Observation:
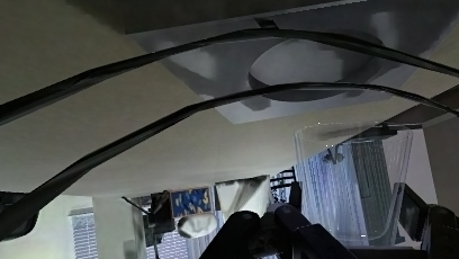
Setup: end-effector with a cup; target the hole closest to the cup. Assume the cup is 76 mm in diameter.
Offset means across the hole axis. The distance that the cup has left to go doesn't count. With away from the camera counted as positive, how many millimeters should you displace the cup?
-24 mm
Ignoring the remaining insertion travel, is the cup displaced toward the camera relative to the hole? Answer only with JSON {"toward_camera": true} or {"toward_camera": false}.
{"toward_camera": false}
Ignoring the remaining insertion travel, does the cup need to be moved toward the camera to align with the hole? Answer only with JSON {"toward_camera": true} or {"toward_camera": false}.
{"toward_camera": true}
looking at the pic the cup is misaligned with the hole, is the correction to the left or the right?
to the left
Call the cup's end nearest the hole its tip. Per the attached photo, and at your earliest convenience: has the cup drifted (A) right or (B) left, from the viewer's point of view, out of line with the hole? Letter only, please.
A
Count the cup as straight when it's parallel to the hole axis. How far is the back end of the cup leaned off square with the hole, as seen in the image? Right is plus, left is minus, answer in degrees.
-11°
